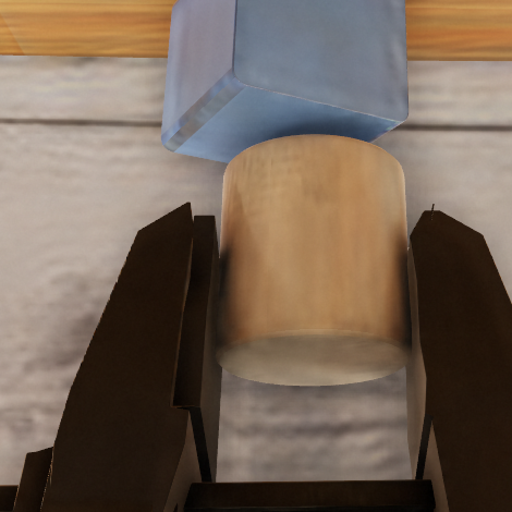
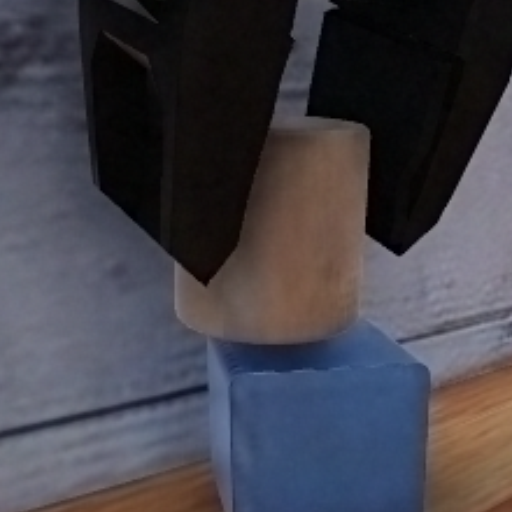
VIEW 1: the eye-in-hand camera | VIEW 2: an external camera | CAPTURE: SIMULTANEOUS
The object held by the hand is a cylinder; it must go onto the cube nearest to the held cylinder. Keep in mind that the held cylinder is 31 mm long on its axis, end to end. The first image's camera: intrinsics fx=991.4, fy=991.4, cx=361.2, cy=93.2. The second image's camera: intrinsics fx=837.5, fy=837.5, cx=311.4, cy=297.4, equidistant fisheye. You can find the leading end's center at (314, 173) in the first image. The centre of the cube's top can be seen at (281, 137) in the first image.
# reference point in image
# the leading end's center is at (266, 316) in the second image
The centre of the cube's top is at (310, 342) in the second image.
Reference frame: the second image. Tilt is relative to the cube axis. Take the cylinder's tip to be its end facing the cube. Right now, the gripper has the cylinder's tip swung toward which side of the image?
Left
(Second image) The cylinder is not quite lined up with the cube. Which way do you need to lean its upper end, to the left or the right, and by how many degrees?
To the left, 2.3°
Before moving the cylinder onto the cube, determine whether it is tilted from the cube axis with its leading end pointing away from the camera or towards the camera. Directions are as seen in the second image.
away
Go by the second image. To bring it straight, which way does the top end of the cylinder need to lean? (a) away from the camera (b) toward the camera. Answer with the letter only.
a
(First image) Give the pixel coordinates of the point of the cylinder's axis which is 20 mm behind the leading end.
(314, 293)
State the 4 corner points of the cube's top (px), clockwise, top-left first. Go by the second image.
(208, 325), (372, 316), (429, 361), (230, 374)
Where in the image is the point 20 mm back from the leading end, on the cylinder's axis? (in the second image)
(271, 190)
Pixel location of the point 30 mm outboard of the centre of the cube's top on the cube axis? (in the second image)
(311, 151)
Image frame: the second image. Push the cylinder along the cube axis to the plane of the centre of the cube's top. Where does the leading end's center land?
(267, 342)
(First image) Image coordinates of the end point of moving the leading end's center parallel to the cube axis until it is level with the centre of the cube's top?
(314, 148)
